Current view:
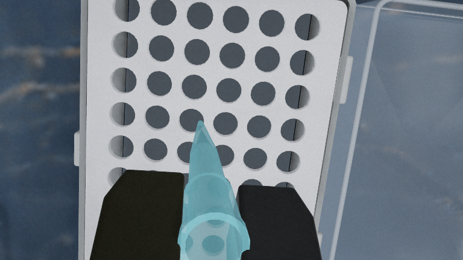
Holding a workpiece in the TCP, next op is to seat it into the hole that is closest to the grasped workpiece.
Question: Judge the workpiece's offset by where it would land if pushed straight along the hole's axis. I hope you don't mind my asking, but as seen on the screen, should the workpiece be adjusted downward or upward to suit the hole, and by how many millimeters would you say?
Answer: Downward, 0.9 mm

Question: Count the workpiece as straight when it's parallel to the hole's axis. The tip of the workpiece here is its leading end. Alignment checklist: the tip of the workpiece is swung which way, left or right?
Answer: left

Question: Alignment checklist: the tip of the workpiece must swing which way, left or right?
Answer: right

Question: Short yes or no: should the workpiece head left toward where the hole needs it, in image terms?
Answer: Yes
